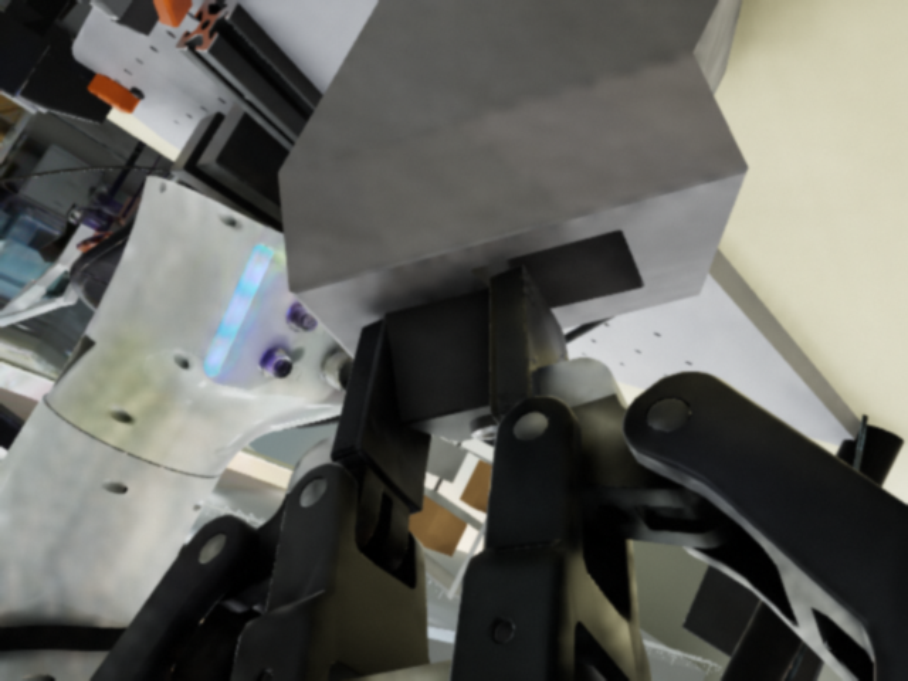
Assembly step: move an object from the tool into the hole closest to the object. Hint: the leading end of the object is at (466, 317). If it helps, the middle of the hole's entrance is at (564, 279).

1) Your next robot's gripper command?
Move the object 23.0 mm right. Then push it straight in.
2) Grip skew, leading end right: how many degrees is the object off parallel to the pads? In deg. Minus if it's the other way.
1
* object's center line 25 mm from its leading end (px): (489, 422)
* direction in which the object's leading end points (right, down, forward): [-0.18, -0.90, 0.40]
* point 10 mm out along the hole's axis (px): (576, 318)
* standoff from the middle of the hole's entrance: 2.5 mm
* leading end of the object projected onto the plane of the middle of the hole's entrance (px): (464, 307)
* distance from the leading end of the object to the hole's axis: 23.0 mm
